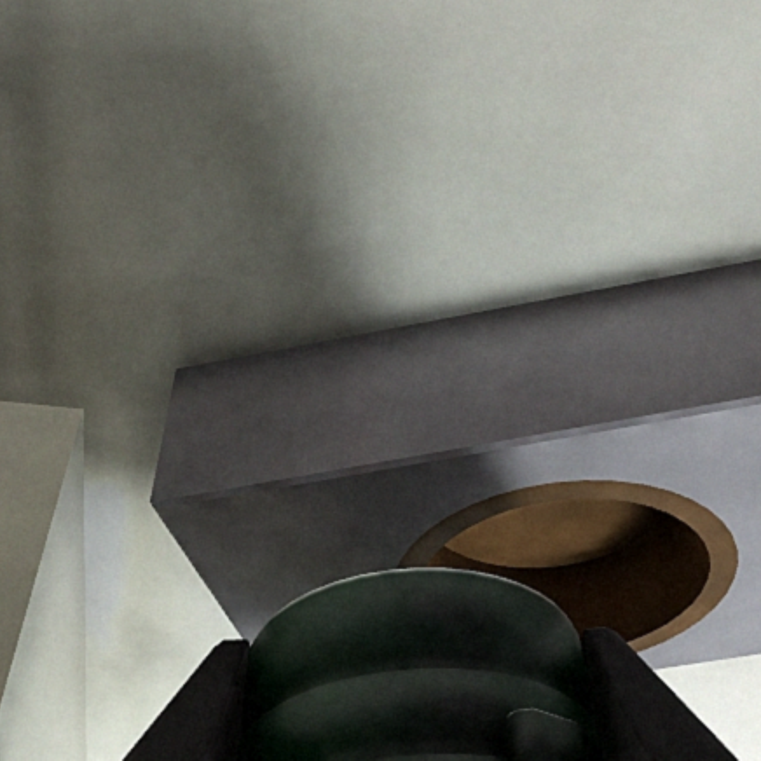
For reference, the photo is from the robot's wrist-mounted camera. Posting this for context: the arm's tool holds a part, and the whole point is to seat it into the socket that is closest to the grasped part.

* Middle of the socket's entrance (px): (564, 584)
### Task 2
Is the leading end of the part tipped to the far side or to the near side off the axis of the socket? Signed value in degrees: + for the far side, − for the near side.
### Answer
0
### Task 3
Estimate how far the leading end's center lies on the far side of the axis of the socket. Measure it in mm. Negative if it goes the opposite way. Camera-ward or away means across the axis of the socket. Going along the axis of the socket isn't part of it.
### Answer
-14
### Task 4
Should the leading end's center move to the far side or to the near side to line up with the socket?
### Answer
Far side
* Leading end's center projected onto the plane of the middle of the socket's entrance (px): (409, 535)
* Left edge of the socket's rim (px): (420, 598)
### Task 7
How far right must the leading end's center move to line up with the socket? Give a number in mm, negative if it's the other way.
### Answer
18
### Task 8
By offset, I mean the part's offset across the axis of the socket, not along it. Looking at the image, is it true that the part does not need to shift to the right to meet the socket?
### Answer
No
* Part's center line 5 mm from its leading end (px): (416, 706)
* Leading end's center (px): (414, 657)
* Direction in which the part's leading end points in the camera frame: [-0.05, -0.62, 0.78]
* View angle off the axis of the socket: 60°
